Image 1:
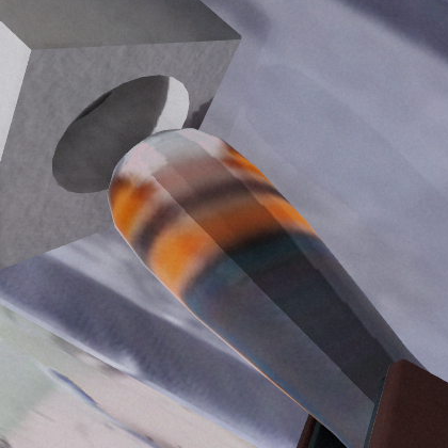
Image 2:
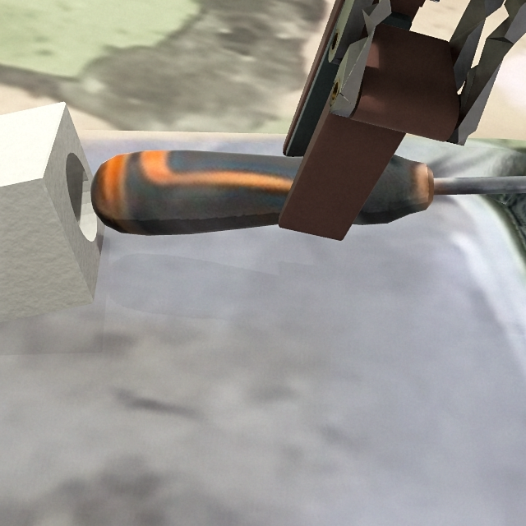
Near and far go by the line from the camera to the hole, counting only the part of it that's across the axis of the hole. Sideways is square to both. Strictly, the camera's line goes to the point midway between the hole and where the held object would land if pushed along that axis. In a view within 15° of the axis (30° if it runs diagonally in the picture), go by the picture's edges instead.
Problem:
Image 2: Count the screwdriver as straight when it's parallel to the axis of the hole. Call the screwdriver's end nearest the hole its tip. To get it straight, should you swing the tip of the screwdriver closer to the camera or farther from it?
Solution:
closer

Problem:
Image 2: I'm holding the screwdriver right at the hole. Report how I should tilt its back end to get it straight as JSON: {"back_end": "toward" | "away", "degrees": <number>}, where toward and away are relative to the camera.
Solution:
{"back_end": "away", "degrees": 6}

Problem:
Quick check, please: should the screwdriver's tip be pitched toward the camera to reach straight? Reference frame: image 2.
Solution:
Yes

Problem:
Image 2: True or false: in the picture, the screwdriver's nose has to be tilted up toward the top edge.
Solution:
False

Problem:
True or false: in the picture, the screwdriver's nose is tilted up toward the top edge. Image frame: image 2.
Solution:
True

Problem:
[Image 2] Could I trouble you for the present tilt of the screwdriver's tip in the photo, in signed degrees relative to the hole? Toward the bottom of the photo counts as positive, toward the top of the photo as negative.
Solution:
-10°
